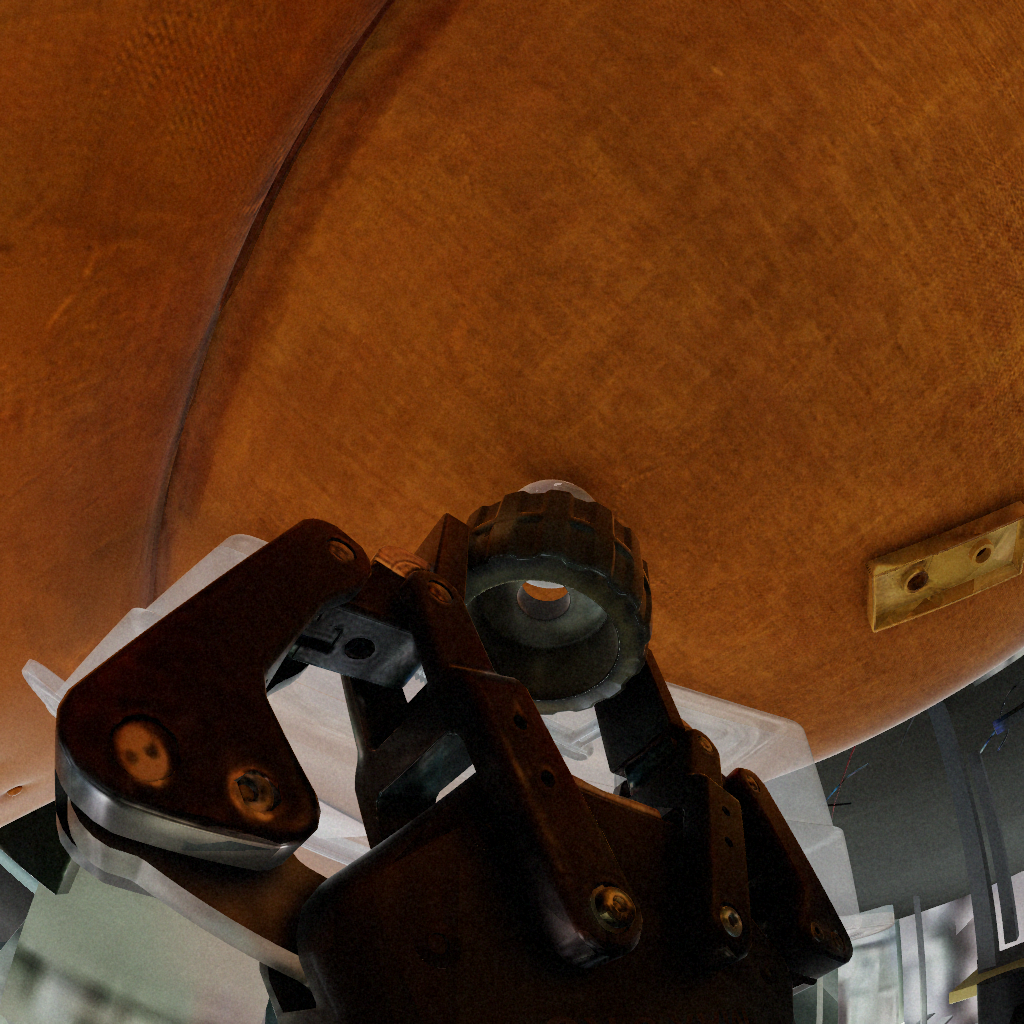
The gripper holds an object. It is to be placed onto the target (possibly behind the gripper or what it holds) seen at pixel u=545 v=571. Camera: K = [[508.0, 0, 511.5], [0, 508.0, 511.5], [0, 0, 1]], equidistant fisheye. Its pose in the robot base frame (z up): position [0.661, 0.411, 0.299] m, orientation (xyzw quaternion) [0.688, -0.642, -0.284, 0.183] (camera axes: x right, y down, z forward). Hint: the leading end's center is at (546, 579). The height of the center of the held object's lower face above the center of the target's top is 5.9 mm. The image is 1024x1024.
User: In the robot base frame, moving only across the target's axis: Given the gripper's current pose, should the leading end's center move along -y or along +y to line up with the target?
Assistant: +y

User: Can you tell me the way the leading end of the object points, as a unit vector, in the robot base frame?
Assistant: [-0.18, 0.01, -0.98]

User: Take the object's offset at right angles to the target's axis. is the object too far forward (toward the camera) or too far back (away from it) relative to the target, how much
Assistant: too far forward, 2.8 mm

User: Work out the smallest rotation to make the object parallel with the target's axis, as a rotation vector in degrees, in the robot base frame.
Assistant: [0, -10, 0]

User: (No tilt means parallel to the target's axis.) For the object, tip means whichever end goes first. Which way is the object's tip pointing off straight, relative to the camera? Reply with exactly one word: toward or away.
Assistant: away

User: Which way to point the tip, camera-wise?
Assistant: Toward the camera.

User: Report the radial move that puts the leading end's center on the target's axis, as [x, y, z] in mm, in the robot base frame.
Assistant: [-2.7, 0.7, 0.0]

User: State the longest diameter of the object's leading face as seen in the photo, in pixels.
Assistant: 200 px

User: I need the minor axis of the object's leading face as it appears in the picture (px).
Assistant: 163 px

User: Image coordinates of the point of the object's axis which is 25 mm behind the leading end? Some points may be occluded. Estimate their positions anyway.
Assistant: (537, 634)

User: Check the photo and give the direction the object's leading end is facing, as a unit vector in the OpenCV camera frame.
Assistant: [0.14, -0.47, 0.87]

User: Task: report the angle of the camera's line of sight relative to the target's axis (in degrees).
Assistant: 45.3 degrees

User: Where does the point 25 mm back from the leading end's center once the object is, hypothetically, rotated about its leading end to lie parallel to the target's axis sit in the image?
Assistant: (536, 646)

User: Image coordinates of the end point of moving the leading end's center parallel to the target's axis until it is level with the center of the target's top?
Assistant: (548, 565)

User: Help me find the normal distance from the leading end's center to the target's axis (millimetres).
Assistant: 2.8 mm

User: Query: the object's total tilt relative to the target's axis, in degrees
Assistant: 10.2 degrees
